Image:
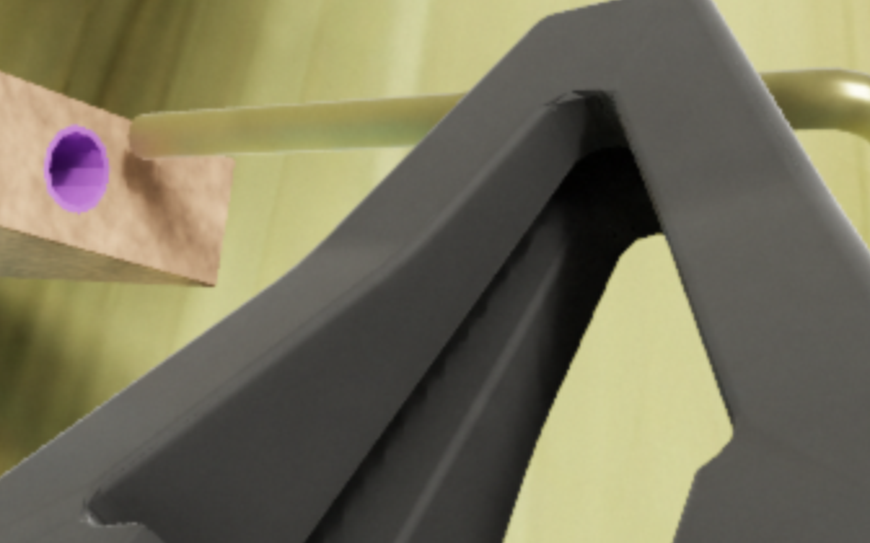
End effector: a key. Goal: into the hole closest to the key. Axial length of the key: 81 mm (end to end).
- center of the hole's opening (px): (77, 169)
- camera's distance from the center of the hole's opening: 15.5 cm
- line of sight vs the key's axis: 46°
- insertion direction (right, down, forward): [-0.80, 0.06, 0.59]
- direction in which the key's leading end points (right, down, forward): [-0.80, 0.07, 0.59]
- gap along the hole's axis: 3.6 mm
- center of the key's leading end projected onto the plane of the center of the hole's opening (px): (117, 137)
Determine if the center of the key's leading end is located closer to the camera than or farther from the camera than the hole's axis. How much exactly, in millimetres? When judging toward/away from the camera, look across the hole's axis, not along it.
5.5 mm farther
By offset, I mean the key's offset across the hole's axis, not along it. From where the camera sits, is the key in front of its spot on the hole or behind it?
behind
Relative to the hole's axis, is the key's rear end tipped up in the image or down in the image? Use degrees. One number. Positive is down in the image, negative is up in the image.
-1
